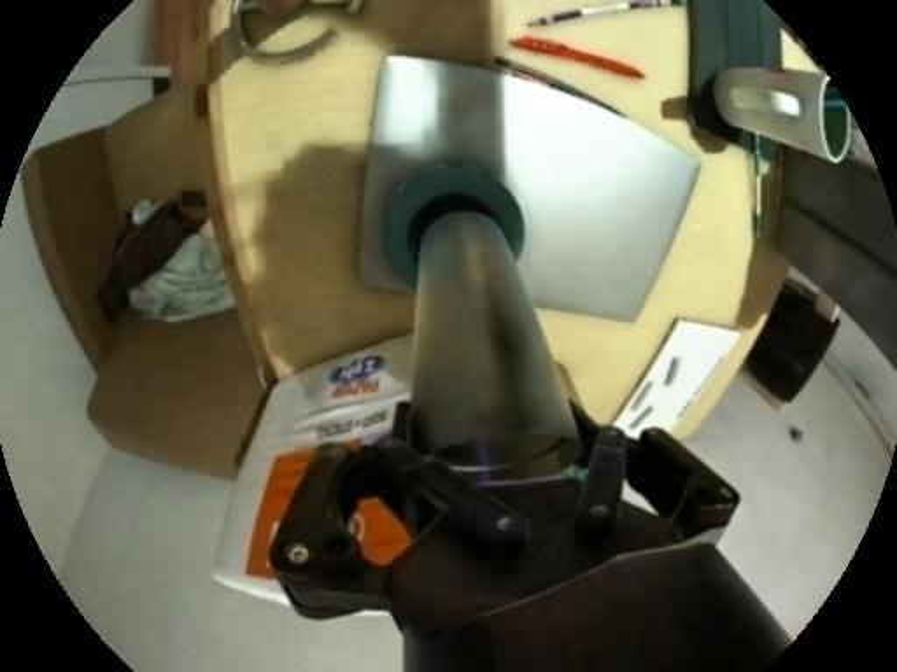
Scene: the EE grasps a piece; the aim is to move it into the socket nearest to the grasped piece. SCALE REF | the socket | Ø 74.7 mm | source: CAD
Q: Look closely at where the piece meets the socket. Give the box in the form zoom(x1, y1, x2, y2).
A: zoom(240, 80, 670, 510)
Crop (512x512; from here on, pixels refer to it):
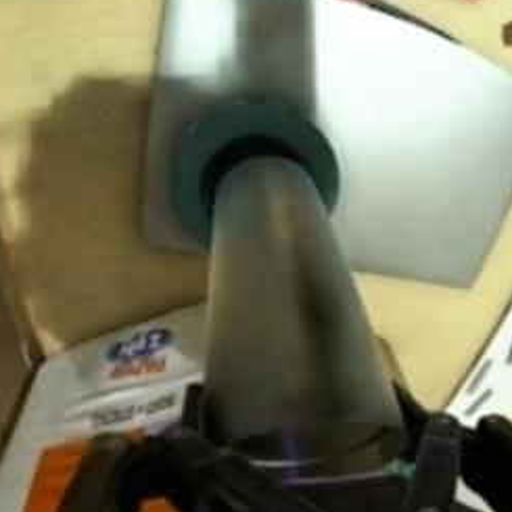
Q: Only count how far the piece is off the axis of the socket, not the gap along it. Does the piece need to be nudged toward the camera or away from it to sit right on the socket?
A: Toward it
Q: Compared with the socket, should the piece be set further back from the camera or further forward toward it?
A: Further forward
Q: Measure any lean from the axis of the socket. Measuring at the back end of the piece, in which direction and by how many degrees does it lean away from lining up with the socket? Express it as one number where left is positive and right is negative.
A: +3°
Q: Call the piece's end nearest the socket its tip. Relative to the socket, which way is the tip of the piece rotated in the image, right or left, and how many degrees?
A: Right, 3 degrees
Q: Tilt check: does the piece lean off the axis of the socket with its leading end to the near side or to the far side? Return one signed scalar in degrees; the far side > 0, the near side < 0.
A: -9
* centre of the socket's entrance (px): [256, 188]
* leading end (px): [266, 200]
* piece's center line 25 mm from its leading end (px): [269, 219]
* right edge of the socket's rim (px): [306, 176]
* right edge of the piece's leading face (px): [315, 190]
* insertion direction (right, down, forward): [-0.06, -0.60, 0.80]
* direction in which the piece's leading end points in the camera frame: [-0.05, -0.72, 0.69]
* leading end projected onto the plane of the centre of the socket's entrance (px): [265, 197]
